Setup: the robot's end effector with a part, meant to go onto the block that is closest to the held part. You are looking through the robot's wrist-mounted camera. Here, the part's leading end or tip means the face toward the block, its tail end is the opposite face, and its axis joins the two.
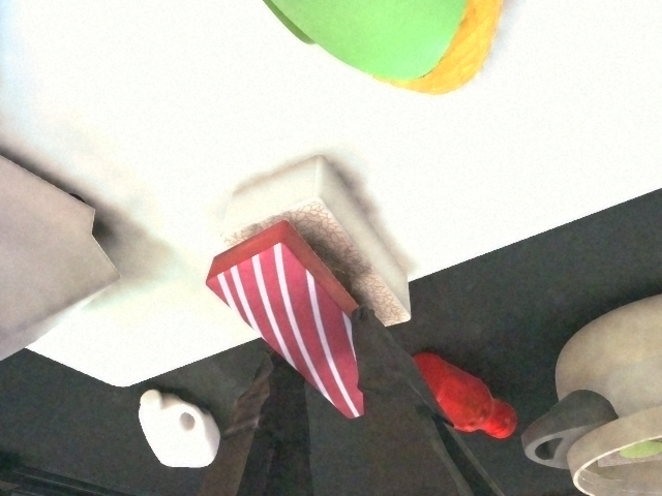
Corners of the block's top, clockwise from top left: (214, 239), (318, 198), (414, 321), (328, 343)
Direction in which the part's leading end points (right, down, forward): [0.01, -0.61, 0.79]
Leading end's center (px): (322, 319)
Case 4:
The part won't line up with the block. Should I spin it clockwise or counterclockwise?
Spin it 3° clockwise.
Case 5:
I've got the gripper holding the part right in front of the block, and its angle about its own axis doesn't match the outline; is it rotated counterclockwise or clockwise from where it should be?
It's rotated 3° counterclockwise from where it should be.
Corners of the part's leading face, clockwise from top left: (211, 257), (286, 216), (412, 370), (348, 393)
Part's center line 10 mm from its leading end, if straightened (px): (320, 347)
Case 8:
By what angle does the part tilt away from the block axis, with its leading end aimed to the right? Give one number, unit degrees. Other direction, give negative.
-1
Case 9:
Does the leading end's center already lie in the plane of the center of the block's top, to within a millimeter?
No
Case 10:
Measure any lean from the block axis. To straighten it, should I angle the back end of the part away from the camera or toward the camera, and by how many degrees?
Away from the camera, 11 degrees
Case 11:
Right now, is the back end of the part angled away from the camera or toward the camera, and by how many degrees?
Toward the camera, 11 degrees
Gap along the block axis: 13.9 mm
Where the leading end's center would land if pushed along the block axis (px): (324, 284)
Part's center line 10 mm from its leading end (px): (321, 344)
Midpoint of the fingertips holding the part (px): (328, 337)
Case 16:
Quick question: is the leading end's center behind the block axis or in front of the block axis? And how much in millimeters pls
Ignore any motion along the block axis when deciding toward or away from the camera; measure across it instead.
Behind, 0.1 mm
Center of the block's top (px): (324, 284)
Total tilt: 11°
